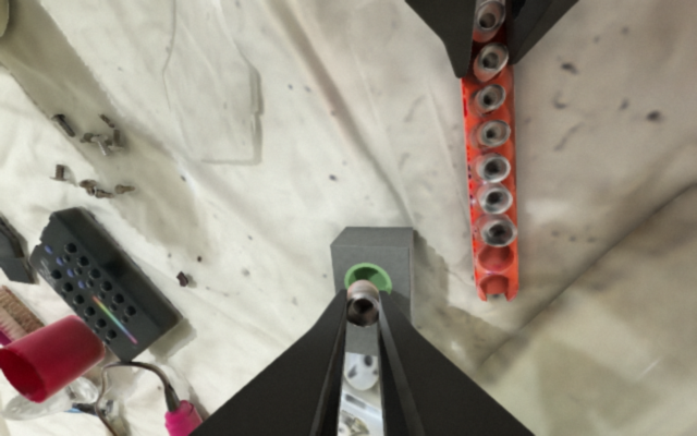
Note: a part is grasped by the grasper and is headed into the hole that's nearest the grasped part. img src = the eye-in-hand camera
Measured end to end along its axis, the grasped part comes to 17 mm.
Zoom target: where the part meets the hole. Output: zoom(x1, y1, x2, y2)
zoom(300, 220, 410, 330)
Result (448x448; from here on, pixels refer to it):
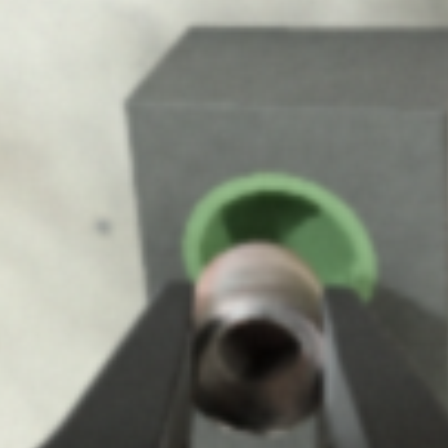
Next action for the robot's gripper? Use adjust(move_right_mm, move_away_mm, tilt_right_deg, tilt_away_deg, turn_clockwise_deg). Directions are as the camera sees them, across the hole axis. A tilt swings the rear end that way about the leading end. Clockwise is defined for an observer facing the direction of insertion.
adjust(0.0, 0.2, -8, 17, 0)
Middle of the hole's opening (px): (277, 260)
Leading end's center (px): (258, 305)
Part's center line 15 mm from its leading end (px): (260, 361)
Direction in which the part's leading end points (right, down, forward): [0.04, -0.07, 1.00]
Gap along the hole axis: 0.010 m
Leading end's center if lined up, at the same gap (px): (258, 306)
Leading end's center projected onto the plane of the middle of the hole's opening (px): (277, 258)
